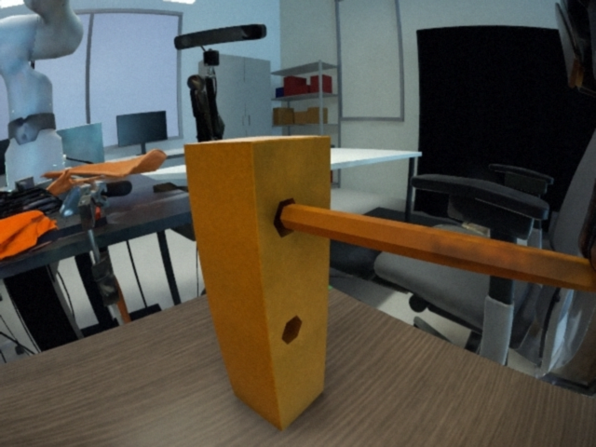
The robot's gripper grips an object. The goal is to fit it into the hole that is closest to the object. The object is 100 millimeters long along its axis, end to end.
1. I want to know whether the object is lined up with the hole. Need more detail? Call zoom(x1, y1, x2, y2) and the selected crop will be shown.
zoom(190, 110, 380, 300)
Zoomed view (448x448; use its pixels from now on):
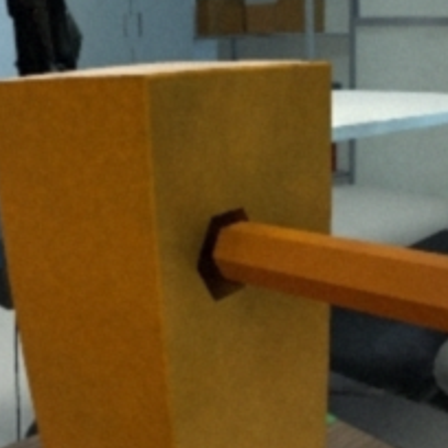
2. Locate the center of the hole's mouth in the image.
x=228, y=254
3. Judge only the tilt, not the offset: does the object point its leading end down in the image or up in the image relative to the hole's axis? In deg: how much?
down, 2°
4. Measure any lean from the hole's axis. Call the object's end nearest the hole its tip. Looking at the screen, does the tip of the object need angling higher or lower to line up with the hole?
Higher
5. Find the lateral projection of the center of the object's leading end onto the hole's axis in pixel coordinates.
x=248, y=259
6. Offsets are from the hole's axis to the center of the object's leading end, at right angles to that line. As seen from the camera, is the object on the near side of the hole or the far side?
near
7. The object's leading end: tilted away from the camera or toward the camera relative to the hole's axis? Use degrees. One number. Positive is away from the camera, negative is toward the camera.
3
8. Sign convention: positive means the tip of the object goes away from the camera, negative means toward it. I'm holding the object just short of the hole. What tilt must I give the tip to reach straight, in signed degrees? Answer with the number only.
-3
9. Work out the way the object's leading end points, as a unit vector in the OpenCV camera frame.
[-0.75, -0.15, 0.64]
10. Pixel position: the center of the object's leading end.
x=228, y=248
